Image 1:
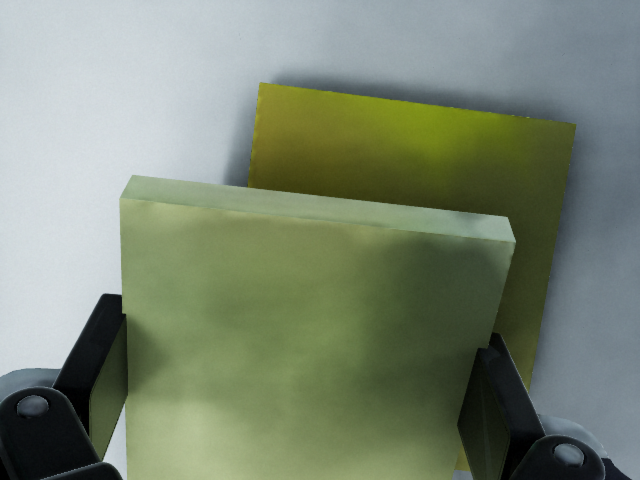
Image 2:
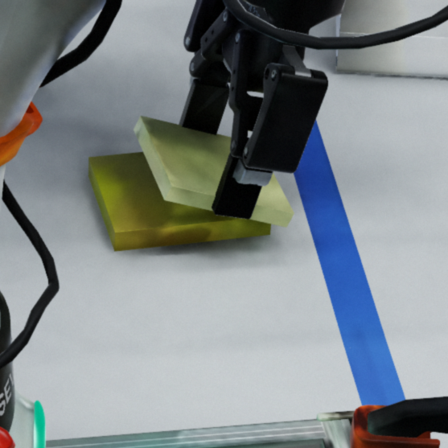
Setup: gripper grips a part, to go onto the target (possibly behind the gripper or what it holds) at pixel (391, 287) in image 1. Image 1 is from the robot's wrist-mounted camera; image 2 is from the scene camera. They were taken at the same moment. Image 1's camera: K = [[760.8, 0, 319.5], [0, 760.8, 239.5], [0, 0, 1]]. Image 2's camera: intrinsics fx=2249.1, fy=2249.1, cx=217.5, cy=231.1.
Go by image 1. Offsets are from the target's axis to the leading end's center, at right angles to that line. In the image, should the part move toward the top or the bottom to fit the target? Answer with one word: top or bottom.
top

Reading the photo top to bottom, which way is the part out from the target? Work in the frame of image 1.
Toward the bottom

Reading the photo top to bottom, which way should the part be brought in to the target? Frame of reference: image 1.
Toward the top

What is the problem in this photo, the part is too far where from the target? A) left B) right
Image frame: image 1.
A

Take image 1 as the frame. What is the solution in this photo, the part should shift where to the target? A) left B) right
B

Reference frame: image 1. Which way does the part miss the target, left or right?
left

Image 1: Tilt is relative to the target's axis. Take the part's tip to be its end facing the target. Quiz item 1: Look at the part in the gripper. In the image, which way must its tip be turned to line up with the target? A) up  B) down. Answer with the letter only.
B

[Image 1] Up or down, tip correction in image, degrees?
Down 21°
